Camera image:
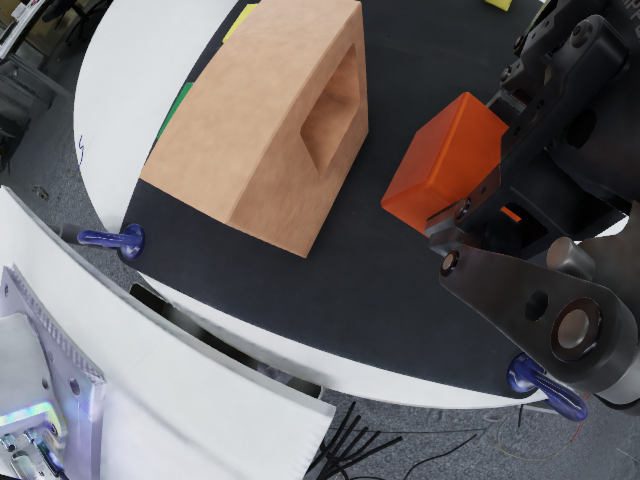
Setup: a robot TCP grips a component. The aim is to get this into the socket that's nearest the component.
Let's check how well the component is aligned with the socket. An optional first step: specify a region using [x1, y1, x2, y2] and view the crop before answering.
[260, 0, 530, 270]
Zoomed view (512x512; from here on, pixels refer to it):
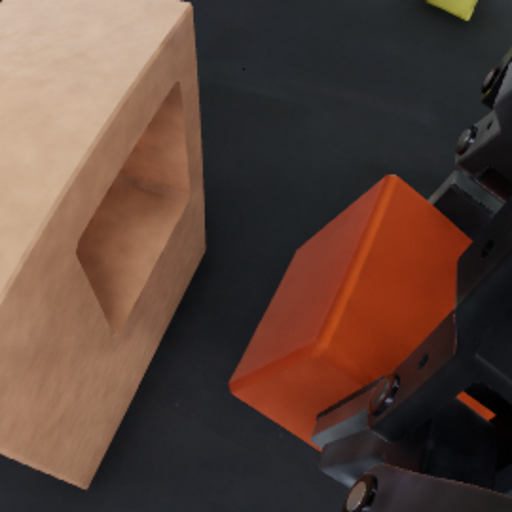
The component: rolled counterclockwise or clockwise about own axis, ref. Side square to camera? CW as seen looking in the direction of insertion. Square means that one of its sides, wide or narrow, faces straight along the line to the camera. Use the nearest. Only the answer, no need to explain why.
Clockwise
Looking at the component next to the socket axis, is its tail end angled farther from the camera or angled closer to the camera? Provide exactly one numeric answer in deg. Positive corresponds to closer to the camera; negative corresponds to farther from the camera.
-14.8
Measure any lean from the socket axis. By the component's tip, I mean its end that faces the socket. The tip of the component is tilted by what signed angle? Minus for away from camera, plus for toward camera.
+14.8°
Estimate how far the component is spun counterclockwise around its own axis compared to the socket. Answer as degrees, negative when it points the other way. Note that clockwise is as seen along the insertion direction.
-3.1
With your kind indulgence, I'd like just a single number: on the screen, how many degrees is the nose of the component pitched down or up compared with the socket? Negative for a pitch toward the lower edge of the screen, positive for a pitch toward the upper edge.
+11.9°
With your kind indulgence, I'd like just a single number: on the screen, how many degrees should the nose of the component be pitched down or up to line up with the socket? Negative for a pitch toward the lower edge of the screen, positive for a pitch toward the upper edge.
-11.9°
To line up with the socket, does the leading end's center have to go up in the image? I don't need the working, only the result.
Yes
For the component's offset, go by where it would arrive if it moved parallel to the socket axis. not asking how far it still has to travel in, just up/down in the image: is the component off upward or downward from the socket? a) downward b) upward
a
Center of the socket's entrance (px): (145, 216)
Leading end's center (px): (304, 285)
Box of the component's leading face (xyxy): [223, 167, 391, 389]
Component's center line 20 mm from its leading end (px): (369, 332)
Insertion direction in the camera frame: [-0.88, -0.42, 0.21]
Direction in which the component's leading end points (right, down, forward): [-0.86, -0.50, -0.11]
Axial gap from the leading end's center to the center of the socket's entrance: 41.3 mm
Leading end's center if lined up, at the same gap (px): (306, 278)
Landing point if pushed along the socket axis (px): (144, 224)
